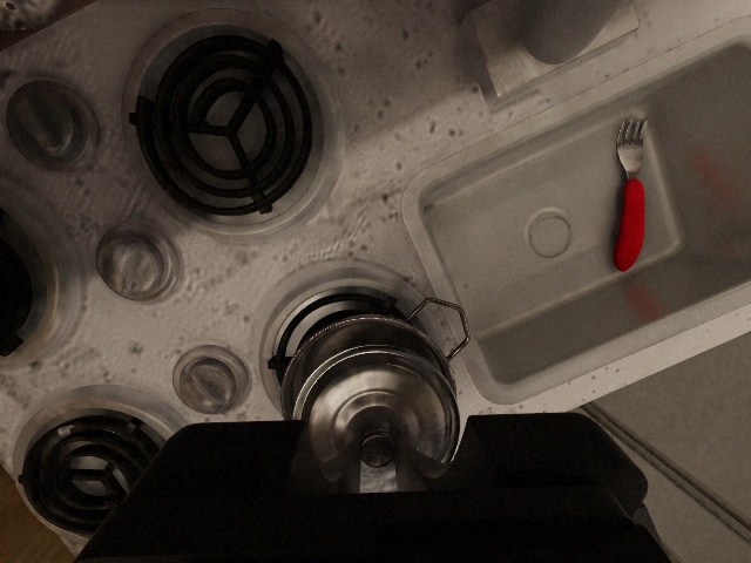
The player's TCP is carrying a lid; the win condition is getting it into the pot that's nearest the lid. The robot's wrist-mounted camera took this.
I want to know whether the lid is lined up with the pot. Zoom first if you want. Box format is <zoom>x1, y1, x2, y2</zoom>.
<zoom>230, 190, 570, 530</zoom>
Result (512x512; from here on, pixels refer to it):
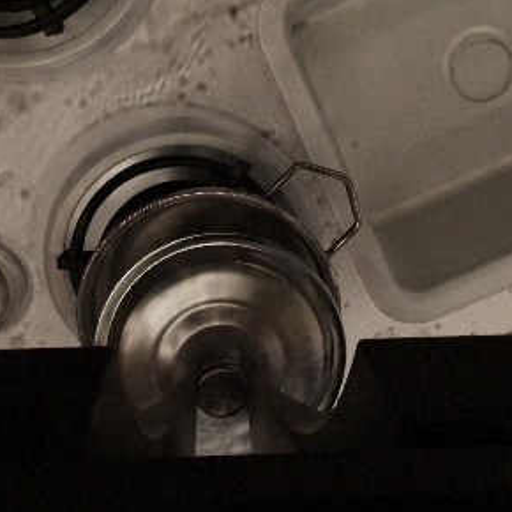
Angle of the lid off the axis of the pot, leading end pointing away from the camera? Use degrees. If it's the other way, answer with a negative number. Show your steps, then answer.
If it were straight, the lid would be seen about 36° from end-on
It's seen about 31° from end-on
Its tail end leans 36 - 31 = 5° nearer to the camera, so its leading end points further from the camera
Answer: 5
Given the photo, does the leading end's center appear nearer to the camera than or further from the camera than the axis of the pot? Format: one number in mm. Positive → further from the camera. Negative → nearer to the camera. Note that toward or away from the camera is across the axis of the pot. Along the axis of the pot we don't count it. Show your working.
Leading end at [220, 354], pot at [209, 318]
Gap along the axis ≈ 7.4 mm
Pushed straight in, it lands at [220, 341]
Its miss has a component of 23.3 px further from the camera
Scale that way ≈ 2.41 px/mm
Offset = 23.3 / 2.41 = 9.7 mm
Answer: 9.7
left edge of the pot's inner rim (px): [81, 322]
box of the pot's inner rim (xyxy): [81, 195, 336, 429]
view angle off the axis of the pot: 32°
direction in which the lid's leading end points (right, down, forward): [-0.02, -0.07, 1.00]
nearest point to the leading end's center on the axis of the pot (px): [209, 330]
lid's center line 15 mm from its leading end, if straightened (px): [221, 384]
